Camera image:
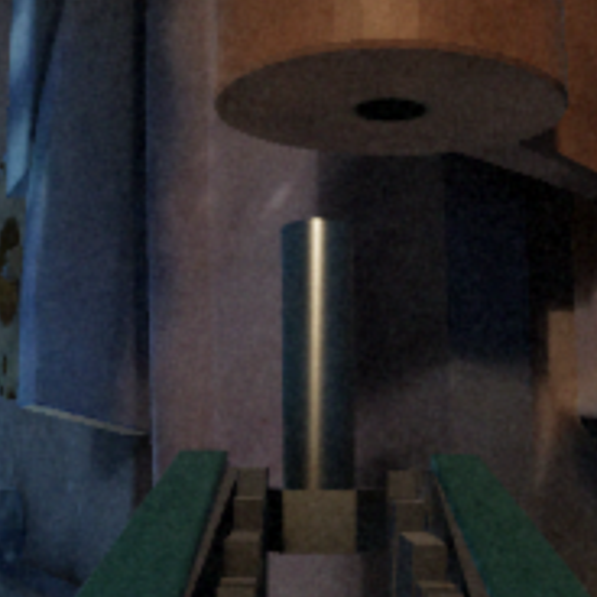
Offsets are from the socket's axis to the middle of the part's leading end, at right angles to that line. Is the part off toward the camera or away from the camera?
toward the camera

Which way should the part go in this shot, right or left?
It should go right.
